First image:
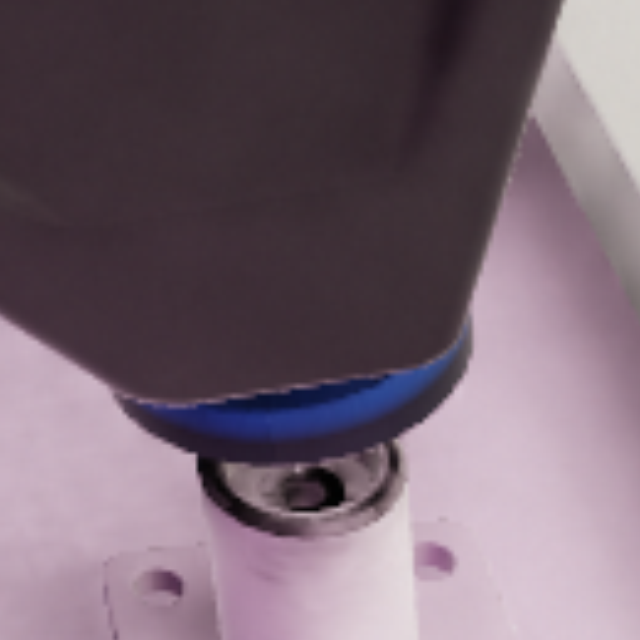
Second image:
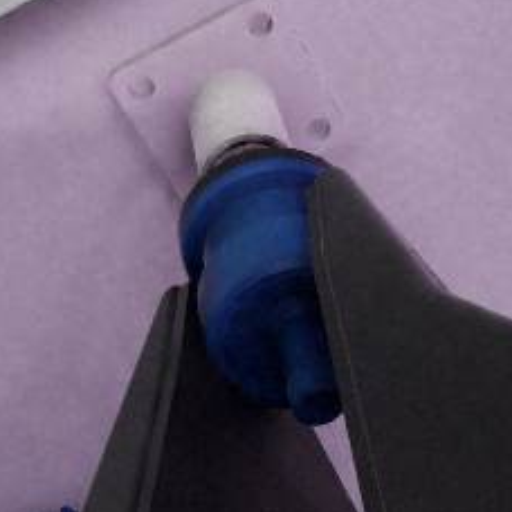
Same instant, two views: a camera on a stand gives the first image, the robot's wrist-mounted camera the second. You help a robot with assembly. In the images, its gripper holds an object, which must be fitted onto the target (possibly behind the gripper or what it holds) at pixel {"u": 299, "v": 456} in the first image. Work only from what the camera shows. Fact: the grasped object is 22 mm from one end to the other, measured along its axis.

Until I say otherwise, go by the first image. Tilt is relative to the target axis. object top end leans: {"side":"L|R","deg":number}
{"side":"L","deg":5}
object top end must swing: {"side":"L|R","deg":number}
{"side":"R","deg":5}
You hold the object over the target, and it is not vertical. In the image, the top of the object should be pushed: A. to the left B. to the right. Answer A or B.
B
